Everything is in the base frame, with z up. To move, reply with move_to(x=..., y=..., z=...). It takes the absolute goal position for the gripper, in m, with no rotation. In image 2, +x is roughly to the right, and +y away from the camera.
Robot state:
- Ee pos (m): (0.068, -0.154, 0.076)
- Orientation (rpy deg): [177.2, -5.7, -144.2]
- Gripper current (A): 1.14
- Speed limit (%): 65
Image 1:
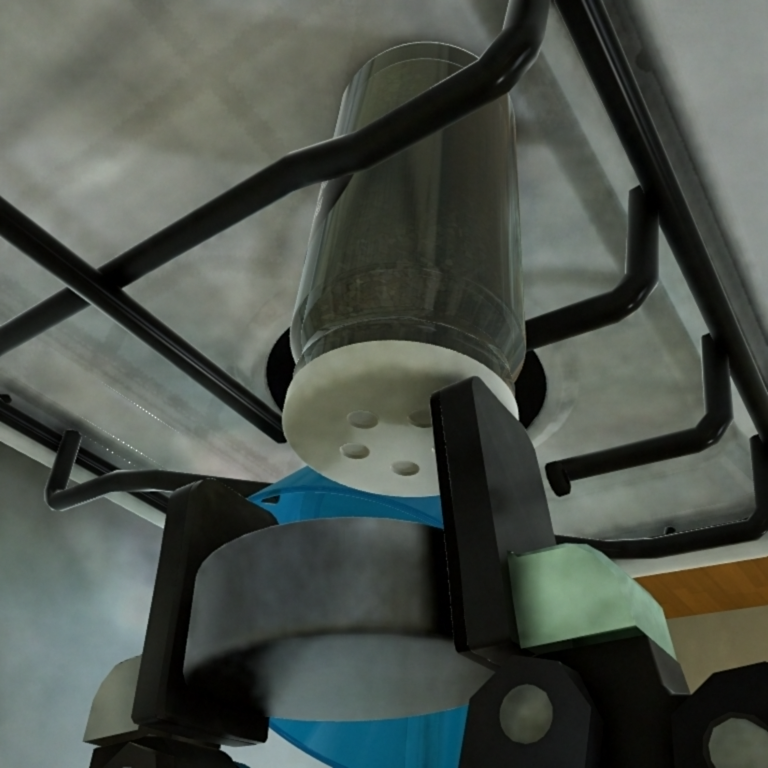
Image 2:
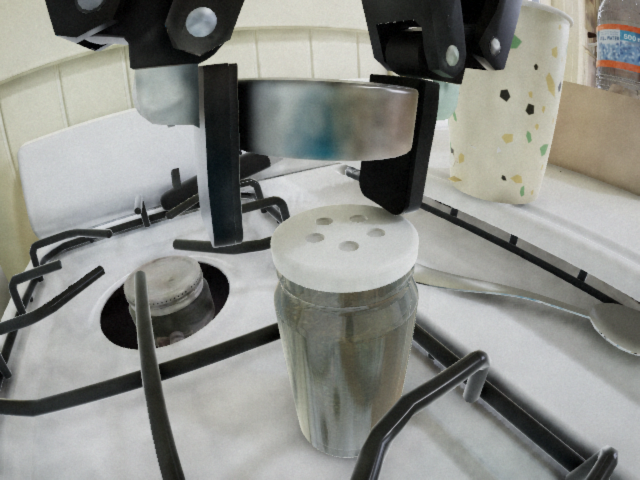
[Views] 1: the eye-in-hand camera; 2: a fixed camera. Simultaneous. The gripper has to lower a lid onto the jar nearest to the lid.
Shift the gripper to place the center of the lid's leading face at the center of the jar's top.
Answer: move_to(x=0.073, y=-0.154, z=0.051)
